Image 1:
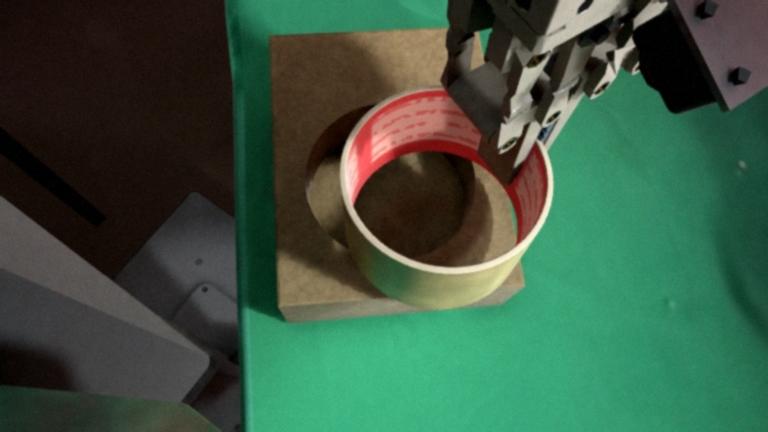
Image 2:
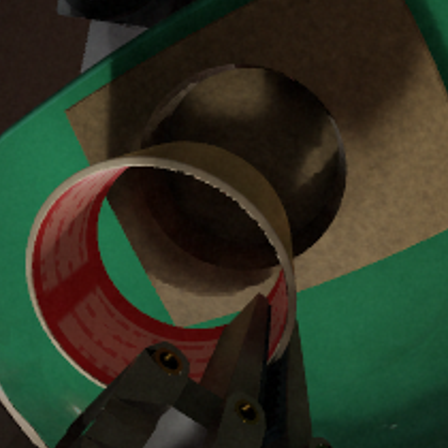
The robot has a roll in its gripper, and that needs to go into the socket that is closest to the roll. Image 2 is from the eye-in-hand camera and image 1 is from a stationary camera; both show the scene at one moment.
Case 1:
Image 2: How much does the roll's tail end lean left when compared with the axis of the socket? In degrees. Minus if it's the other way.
-3
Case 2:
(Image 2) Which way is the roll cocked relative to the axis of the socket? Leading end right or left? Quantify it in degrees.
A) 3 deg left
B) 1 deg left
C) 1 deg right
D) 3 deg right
A
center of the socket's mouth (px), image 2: [238, 172]
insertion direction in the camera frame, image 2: [0.26, -0.18, 0.95]
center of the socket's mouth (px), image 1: [390, 177]
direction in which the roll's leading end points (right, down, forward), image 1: [-0.02, 0.41, 0.91]
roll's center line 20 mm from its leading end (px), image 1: [438, 204]
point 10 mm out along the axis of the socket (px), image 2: [234, 178]
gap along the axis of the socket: 1.11 cm
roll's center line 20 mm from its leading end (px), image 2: [173, 264]
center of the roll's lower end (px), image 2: [186, 245]
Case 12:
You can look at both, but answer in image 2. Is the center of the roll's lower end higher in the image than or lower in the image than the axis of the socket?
lower
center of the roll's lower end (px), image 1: [433, 223]
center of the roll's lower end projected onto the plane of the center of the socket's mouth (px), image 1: [430, 230]
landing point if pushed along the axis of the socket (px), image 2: [193, 234]
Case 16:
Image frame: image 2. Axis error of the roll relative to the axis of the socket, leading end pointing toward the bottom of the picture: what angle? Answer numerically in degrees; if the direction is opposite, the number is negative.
+4
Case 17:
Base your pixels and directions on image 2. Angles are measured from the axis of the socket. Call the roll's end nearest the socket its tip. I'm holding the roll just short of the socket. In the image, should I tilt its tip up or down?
Up
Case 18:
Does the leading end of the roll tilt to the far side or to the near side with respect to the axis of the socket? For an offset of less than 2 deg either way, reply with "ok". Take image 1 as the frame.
near side
